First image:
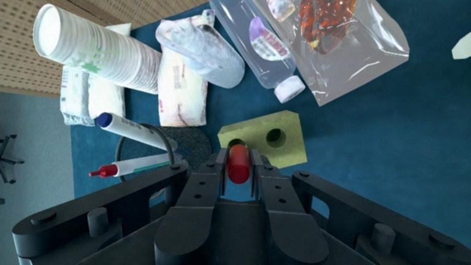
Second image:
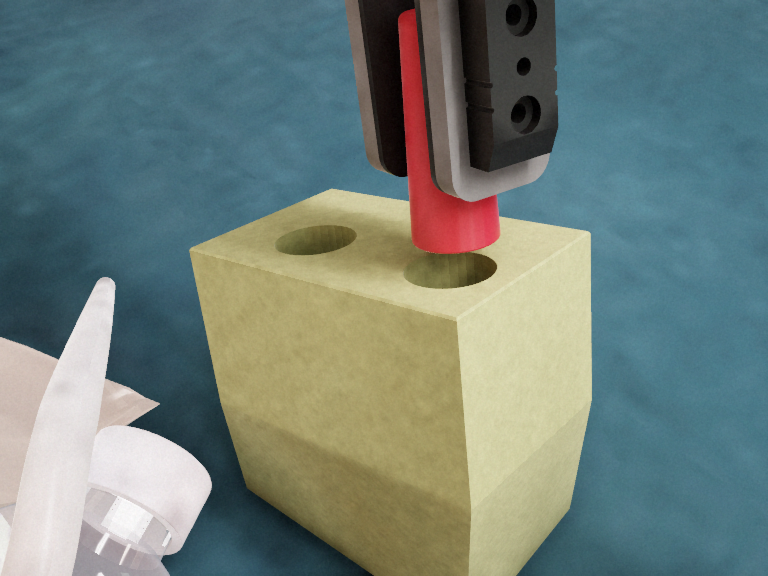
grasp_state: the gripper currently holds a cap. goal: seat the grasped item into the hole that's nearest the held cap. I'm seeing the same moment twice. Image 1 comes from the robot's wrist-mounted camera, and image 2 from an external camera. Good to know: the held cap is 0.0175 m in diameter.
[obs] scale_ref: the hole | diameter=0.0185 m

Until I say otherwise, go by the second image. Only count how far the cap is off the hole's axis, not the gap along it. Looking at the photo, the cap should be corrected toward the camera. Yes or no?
Yes
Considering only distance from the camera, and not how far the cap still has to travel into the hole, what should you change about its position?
Move it closer to the camera
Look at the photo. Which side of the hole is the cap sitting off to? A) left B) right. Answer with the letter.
B
